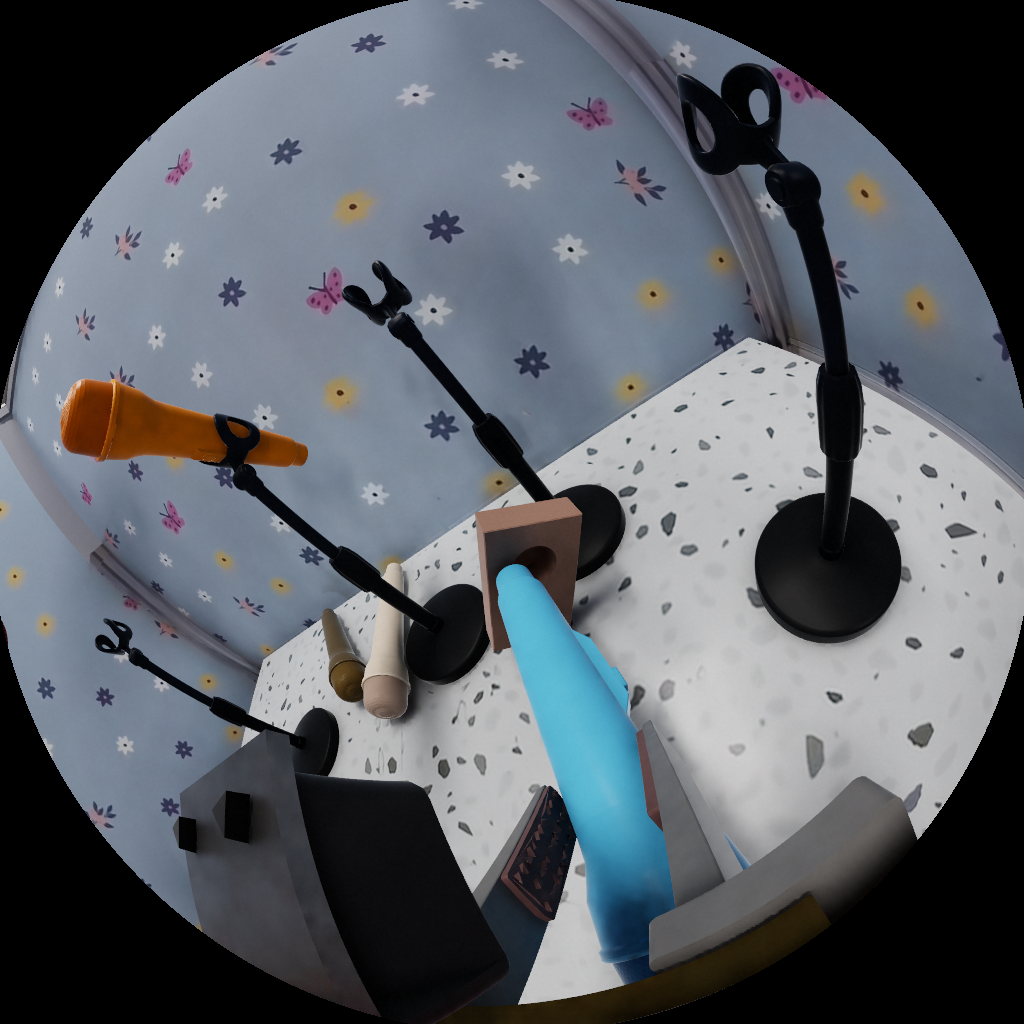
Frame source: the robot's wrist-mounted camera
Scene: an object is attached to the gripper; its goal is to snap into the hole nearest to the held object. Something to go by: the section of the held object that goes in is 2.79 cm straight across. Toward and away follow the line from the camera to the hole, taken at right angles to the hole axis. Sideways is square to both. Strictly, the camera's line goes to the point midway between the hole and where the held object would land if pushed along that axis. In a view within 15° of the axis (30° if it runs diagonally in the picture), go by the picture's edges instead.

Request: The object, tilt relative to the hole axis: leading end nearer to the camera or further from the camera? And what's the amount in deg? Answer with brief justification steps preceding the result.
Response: If it were straight, the object would be seen about 43° from end-on
It's seen about 35° from end-on
Its back end leans 43 - 35 = 8° nearer to the camera, so its leading end points further from the camera
=> further, 8 degrees
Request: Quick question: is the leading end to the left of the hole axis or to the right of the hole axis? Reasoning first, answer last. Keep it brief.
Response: Leading end at x=513, y=578, hole at x=534, y=565
Gap along the axis ≈ 6.0 mm
Pushed straight in, it lands at x=510, y=573
Its miss has a component of 24.6 px to the left
Scale that way ≈ 1.54 px/mm
Offset = 24.6 / 1.54 = 16.0 mm
=> left
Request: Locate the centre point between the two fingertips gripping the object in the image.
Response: x=608, y=778
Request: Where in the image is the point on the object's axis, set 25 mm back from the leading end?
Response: x=523, y=600
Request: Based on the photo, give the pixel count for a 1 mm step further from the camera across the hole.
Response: 1.1
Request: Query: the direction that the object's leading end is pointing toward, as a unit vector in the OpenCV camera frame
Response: [-0.24, -0.35, 0.90]
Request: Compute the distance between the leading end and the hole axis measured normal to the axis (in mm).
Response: 16.6 mm
